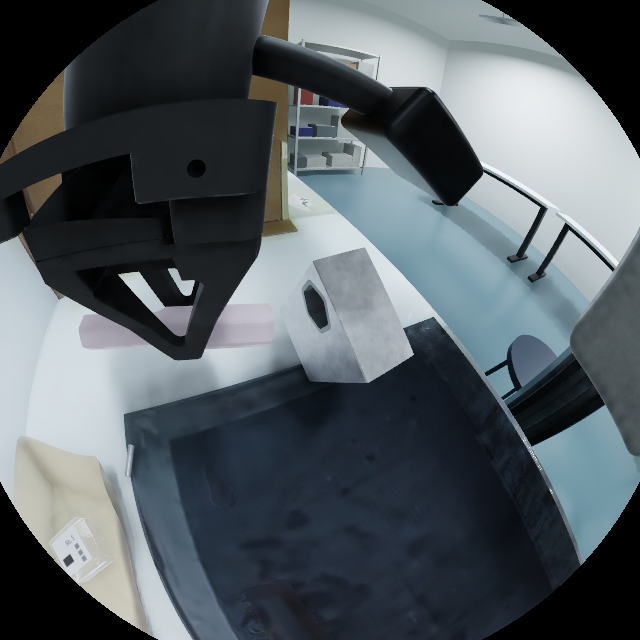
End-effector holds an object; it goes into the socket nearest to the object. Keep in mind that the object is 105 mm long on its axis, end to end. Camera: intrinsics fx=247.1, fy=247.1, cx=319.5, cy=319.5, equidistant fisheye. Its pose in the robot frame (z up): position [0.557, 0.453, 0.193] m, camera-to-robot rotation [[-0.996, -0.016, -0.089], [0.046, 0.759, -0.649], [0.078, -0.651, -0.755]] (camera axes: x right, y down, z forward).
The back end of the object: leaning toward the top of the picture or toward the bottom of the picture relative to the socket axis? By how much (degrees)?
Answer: up, 18°

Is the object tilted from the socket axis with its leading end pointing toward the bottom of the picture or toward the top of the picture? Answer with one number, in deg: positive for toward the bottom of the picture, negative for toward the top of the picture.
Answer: +18

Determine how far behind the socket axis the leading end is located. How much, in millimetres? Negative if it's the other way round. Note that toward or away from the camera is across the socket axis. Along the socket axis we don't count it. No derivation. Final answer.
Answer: -0.6

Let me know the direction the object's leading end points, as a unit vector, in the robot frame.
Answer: [-0.96, -0.21, -0.16]

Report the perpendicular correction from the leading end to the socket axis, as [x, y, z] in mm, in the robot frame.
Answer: [0.3, -0.6, -0.2]

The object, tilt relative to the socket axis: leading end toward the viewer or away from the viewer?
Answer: toward

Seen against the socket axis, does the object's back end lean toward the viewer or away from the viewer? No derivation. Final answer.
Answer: away
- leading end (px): (271,324)
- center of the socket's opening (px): (315,307)
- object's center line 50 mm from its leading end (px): (174,329)
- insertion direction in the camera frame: [0.86, -0.34, 0.38]
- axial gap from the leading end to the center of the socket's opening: 26.4 mm
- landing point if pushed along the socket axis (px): (315,307)
